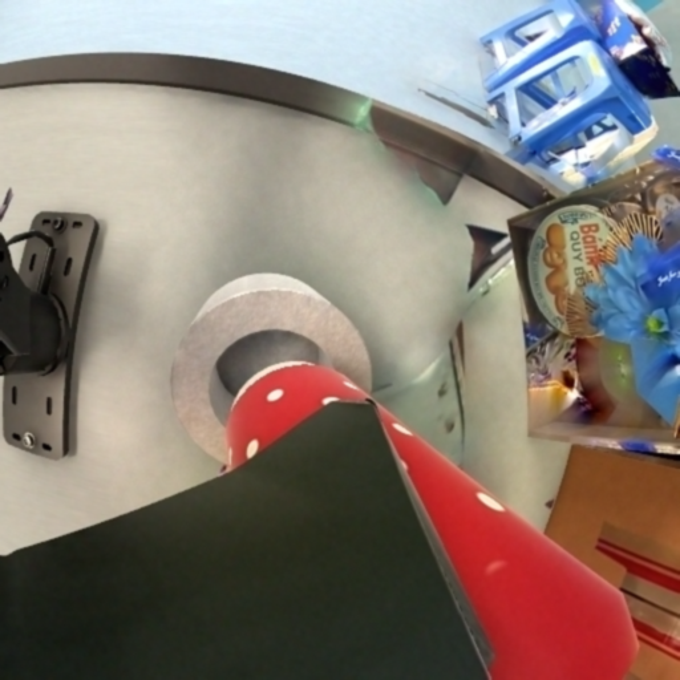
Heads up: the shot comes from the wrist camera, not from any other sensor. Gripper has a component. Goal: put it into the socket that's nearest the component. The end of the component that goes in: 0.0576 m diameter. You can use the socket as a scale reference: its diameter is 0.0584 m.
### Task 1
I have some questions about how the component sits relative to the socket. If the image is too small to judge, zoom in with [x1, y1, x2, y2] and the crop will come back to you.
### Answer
[120, 240, 410, 530]
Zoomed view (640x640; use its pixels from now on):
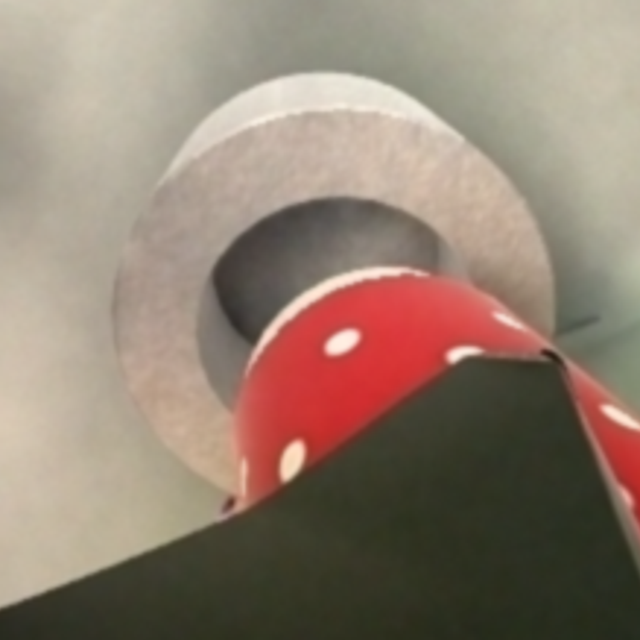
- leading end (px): [377, 396]
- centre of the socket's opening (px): [339, 336]
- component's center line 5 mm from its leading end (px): [383, 408]
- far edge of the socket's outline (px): [366, 451]
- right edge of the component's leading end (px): [500, 359]
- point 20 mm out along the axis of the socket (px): [348, 385]
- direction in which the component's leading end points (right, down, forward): [-0.38, -0.23, 0.90]
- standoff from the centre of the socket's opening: 14.0 mm
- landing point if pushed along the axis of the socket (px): [368, 362]
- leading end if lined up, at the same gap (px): [345, 369]
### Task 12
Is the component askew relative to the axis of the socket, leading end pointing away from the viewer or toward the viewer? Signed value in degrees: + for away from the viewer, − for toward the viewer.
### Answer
2
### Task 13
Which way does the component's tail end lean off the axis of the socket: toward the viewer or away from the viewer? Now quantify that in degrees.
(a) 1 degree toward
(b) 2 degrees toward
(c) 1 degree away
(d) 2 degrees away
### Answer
b
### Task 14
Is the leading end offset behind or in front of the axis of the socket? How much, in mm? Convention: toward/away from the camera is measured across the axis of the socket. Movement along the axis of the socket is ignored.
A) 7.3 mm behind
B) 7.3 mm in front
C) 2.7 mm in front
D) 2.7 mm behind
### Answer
A
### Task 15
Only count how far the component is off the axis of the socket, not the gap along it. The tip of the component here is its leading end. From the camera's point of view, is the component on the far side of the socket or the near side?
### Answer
The far side
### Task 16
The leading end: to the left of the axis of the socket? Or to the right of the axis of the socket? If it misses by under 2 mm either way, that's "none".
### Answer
right
